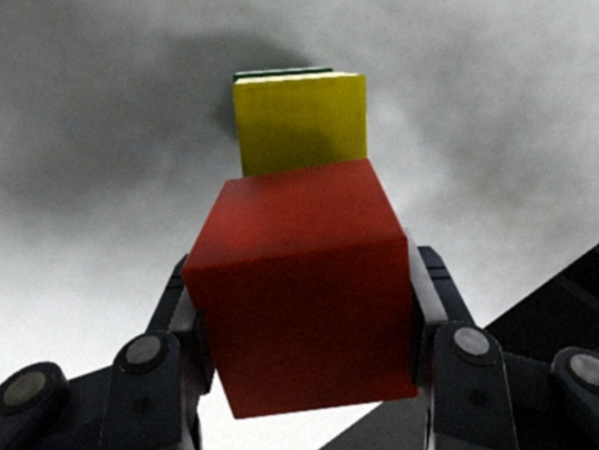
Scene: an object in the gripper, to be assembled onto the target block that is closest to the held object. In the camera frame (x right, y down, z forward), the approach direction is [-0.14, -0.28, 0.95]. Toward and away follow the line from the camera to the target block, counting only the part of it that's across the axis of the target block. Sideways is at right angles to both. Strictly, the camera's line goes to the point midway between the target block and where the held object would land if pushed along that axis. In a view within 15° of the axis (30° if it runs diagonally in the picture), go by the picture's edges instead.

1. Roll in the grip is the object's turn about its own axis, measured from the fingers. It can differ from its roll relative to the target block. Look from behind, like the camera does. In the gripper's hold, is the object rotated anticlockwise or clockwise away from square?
It's rotated anticlockwise by 7 degrees.
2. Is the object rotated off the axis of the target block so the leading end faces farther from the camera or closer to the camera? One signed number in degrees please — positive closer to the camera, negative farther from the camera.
3
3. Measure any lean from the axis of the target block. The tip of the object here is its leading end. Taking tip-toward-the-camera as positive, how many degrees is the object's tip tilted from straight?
3 degrees
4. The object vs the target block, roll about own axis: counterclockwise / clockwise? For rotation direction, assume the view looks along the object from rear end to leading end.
Counterclockwise
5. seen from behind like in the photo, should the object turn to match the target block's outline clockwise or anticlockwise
clockwise
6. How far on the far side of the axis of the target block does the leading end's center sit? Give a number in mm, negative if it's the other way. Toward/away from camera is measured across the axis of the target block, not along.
25
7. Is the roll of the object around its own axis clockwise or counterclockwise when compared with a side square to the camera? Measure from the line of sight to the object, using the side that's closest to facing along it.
Counterclockwise
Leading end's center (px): x=307, y=231
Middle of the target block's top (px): x=304, y=145
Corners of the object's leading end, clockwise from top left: x=223, y=179, x=368, y=156, x=381, y=276, x=255, y=294
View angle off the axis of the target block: 14°
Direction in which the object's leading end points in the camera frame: [-0.01, -0.38, 0.92]
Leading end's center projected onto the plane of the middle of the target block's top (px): x=302, y=213
